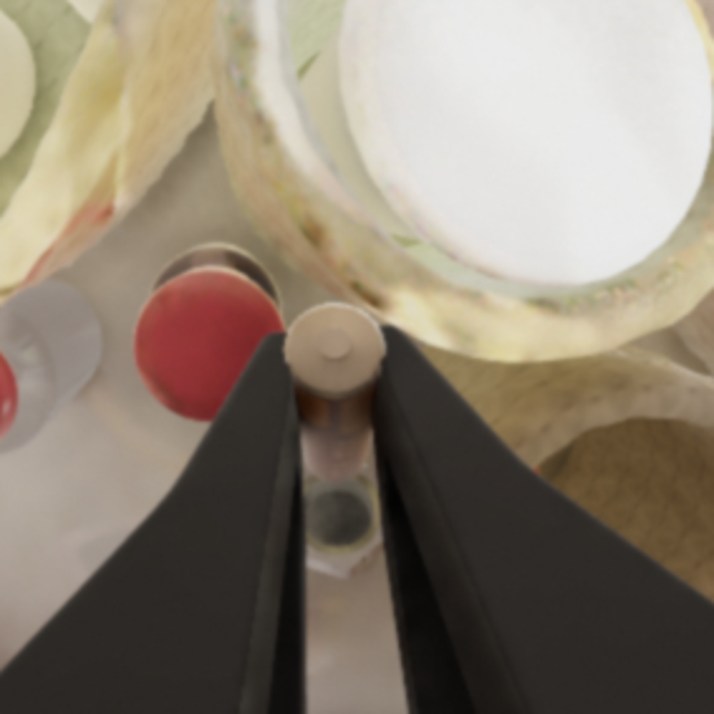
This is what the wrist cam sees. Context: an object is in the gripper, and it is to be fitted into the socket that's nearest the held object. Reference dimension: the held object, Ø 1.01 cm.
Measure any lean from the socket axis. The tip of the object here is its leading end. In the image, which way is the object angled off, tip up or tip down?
Tip up
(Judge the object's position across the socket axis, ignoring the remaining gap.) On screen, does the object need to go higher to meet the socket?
No
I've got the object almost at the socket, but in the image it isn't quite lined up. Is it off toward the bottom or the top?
top
